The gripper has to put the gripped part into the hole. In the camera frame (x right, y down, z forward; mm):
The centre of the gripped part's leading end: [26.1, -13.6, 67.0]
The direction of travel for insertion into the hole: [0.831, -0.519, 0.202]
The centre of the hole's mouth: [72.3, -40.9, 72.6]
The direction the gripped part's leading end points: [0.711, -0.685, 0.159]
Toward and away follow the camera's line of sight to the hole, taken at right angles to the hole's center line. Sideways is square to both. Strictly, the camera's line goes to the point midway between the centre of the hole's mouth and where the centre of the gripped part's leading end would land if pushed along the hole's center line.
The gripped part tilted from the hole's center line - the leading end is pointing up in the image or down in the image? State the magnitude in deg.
up, 12°
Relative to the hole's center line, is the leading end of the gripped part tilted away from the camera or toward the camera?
toward
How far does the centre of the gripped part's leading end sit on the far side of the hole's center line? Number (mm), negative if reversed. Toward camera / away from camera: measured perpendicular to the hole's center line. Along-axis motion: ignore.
5
